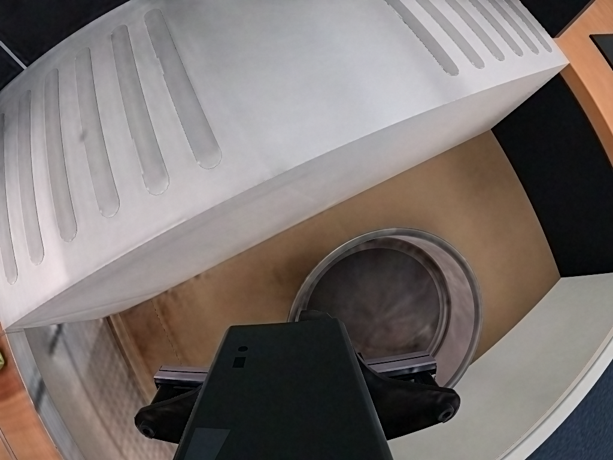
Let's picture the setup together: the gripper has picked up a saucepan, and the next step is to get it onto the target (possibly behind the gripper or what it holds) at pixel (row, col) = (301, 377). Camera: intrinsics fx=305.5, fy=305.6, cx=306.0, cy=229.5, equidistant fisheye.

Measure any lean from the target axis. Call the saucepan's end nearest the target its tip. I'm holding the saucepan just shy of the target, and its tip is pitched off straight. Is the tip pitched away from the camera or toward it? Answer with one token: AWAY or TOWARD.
TOWARD
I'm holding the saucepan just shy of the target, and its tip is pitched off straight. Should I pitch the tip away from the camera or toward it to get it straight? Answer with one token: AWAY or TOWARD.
AWAY
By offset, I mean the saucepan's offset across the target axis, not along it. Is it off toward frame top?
No
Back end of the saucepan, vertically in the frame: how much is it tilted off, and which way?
10°, down
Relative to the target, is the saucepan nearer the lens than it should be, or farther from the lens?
Nearer
